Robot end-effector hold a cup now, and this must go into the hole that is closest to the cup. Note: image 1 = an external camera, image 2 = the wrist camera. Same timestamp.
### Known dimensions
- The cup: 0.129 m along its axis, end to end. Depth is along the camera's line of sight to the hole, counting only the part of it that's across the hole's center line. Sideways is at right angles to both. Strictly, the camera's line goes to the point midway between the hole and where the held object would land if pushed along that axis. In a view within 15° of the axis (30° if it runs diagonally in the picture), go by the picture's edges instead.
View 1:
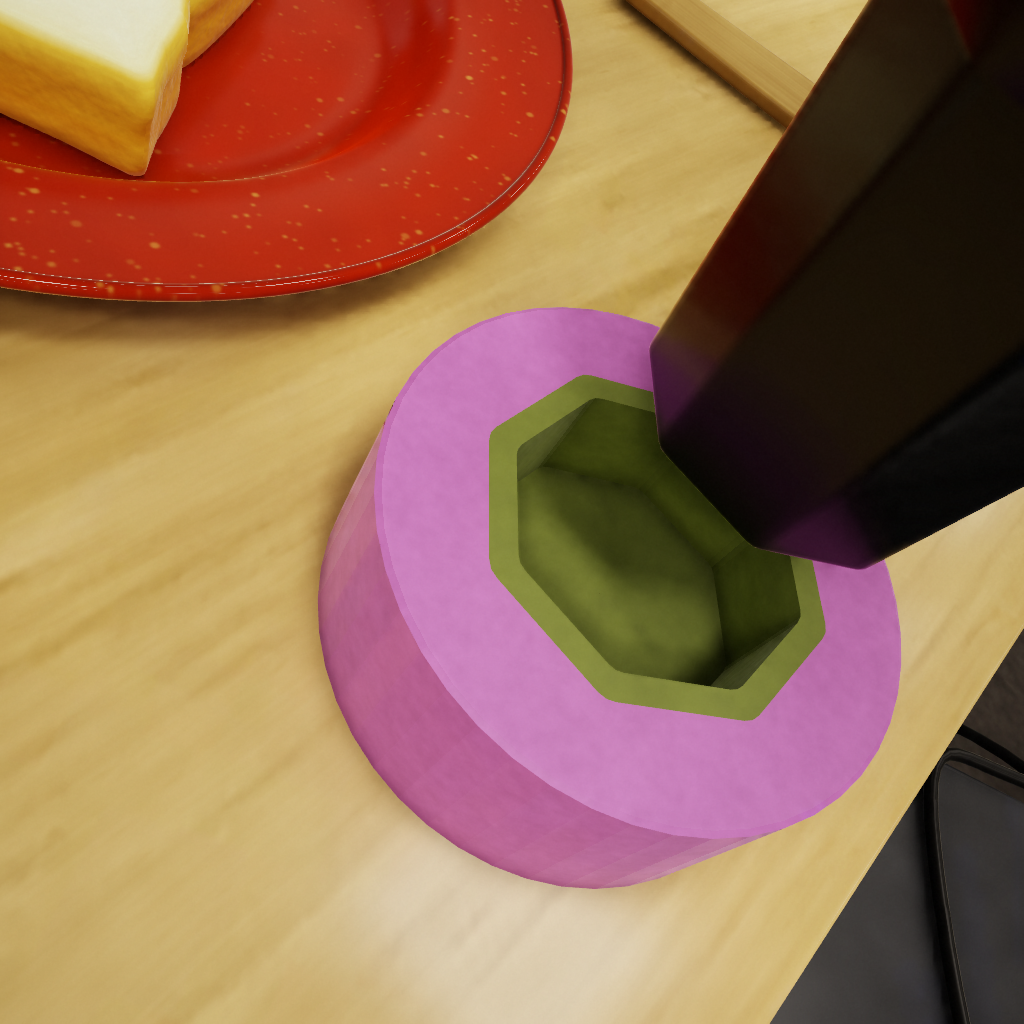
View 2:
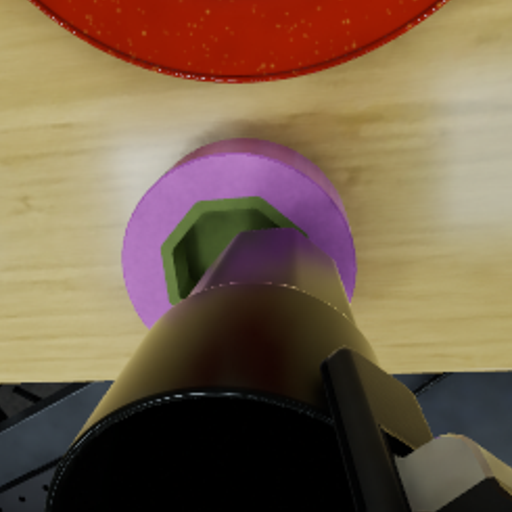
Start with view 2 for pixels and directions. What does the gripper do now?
Shift the cup 16.4 mm left and 4.2 mm farther from the camera. Then slide it straight in.
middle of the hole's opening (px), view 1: [661, 534]
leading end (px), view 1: [781, 431]
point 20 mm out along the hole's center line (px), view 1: [725, 473]
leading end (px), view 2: [273, 288]
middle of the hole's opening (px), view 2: [236, 270]
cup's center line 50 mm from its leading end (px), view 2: [263, 351]
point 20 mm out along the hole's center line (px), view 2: [231, 288]
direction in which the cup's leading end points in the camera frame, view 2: [0.11, -0.33, 0.94]
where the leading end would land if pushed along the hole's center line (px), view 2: [275, 269]
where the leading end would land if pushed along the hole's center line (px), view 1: [714, 494]
